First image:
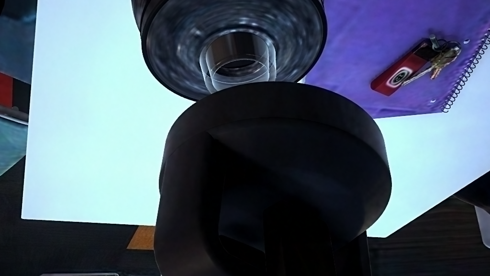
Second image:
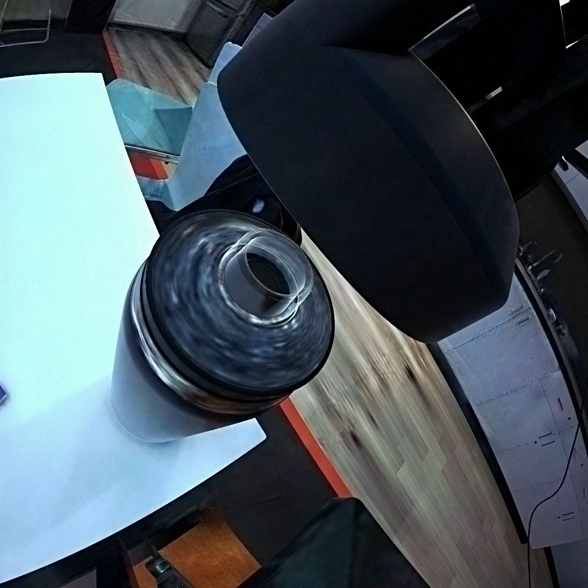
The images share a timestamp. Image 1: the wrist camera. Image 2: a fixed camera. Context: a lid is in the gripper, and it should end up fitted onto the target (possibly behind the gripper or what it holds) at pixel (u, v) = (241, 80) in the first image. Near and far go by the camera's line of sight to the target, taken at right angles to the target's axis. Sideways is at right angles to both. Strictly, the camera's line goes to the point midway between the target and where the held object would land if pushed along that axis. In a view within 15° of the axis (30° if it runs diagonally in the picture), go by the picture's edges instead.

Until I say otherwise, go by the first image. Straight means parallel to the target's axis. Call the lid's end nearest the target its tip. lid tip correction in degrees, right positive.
-8

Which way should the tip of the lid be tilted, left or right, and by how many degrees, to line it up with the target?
Left, 8 degrees

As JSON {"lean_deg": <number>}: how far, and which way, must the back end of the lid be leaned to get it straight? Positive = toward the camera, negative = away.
{"lean_deg": -9}

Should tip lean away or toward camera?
toward

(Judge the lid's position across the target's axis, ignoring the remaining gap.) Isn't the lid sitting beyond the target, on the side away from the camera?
Yes

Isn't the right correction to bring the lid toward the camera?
Yes
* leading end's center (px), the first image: (273, 161)
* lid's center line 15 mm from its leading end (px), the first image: (273, 198)
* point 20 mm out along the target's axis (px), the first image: (247, 122)
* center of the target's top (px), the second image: (279, 262)
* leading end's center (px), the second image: (354, 187)
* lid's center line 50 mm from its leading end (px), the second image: (525, 69)
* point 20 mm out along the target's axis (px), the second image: (317, 223)
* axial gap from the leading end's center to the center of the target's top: 38.0 mm
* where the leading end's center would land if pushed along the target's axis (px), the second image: (268, 273)
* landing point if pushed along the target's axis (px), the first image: (258, 79)
